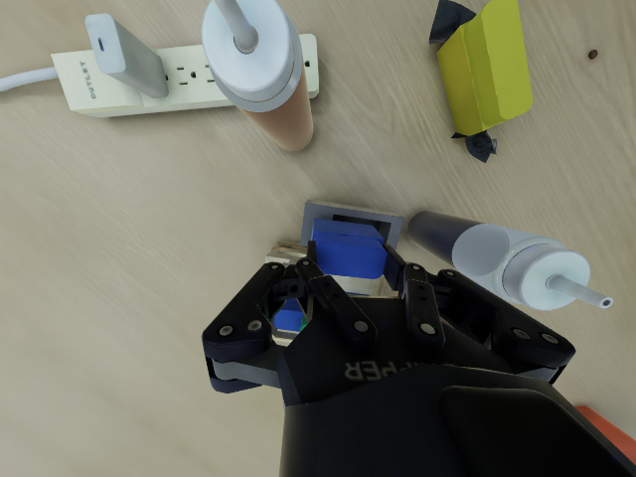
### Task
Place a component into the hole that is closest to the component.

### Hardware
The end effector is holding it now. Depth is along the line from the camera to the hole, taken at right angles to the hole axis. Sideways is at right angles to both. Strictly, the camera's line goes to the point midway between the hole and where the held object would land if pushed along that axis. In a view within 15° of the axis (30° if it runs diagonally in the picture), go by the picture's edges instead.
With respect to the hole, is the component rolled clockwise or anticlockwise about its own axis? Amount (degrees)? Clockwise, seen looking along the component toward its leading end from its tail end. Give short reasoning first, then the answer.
Across its leading end, its midline runs from (311, 232) to (369, 238)
Matched to the hole, that would run from (312, 231) to (369, 239)
So it's rolled about 1° anticlockwise
Final answer: 1° anticlockwise
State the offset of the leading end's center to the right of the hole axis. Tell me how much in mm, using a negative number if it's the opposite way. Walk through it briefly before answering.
Leading end at (341, 235), hole at (359, 232)
Gap along the axis ≈ 6.1 mm
Pushed straight in, it lands at (340, 234)
Its miss has a component of 17.2 px to the left
Scale that way ≈ 0.92 px/mm
Offset = 17.2 / 0.92 = 18.7 mm
Final answer: -18.7
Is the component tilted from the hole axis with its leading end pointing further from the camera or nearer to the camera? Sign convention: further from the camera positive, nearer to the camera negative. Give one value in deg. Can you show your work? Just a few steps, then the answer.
If it were straight, the component would be seen about 16° from end-on
It's seen about 22° from end-on
Its tail end leans 22 - 16 = 6° further from the camera, so its leading end points nearer to the camera
Final answer: -6
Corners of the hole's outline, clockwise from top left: (333, 214), (391, 222), (384, 250), (328, 242)
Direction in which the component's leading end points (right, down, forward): [-0.01, -0.38, 0.93]
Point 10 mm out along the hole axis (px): (361, 234)
